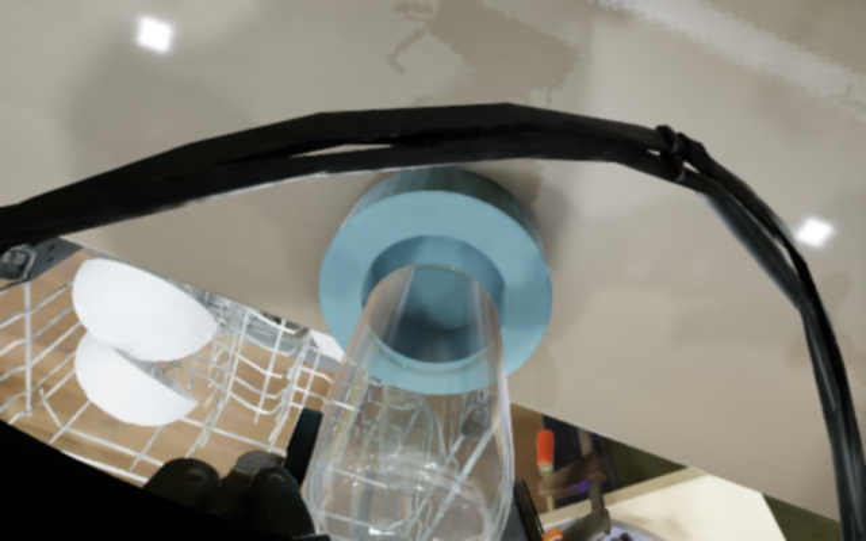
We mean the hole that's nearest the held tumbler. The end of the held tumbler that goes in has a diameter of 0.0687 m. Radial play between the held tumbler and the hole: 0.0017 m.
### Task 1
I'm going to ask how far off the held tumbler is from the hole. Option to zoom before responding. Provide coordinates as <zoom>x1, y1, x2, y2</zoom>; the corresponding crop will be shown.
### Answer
<zoom>150, 31, 660, 541</zoom>
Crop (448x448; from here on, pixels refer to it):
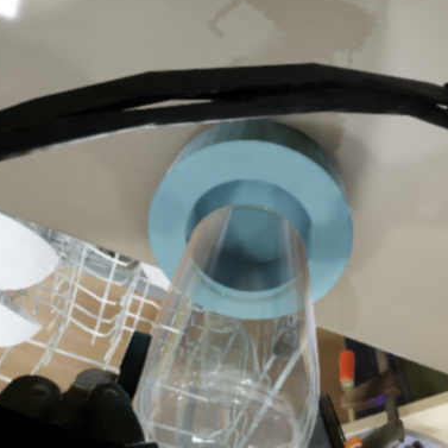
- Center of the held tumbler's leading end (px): x=247, y=254
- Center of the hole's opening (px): x=248, y=238
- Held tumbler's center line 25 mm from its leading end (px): x=243, y=282
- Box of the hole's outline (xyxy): [184, 179, 313, 291]
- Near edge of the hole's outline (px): x=258, y=179
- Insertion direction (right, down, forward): [0.08, -0.45, 0.89]
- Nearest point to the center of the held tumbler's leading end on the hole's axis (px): x=248, y=242
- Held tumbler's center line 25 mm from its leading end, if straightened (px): x=243, y=280
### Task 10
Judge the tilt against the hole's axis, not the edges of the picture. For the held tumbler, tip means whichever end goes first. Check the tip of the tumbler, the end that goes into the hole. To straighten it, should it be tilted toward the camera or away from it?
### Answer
Away from it
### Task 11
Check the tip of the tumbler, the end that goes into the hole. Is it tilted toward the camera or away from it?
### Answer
Toward the camera
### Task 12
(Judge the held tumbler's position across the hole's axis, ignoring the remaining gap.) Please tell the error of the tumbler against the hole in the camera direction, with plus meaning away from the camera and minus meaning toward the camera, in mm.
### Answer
+8 mm
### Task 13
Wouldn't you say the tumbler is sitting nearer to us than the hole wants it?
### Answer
No
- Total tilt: 3°
